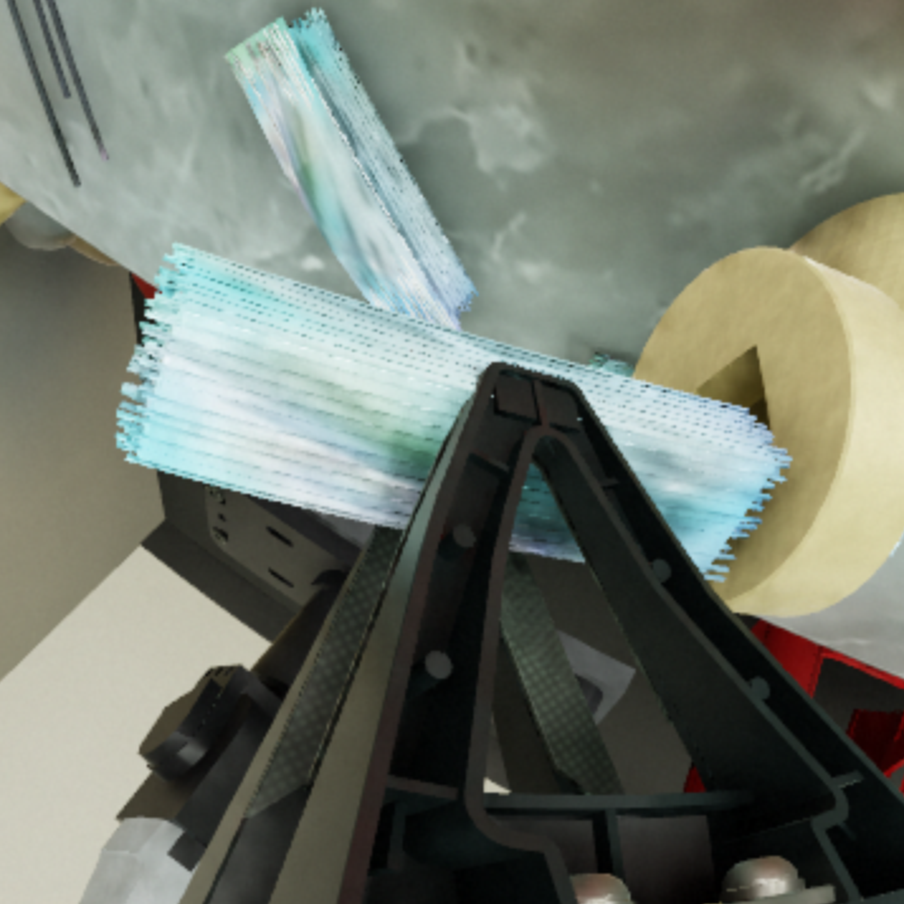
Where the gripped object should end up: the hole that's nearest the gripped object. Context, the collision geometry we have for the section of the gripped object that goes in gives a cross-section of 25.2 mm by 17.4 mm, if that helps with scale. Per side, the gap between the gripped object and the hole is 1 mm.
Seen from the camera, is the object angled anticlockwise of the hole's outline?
Yes
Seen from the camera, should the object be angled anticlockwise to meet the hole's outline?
No
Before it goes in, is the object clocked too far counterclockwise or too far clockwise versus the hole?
counterclockwise
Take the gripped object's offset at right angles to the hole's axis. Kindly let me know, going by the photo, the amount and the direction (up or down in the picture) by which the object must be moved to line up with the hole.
Up, 12 mm
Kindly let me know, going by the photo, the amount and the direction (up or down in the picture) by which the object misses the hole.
Down, 12 mm
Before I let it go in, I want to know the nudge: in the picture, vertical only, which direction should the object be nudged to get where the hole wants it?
Up
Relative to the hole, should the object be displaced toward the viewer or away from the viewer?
Away from the viewer
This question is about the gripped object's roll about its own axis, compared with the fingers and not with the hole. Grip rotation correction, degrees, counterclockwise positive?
-24°
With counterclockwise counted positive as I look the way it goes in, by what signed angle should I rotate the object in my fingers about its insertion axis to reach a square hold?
-24°
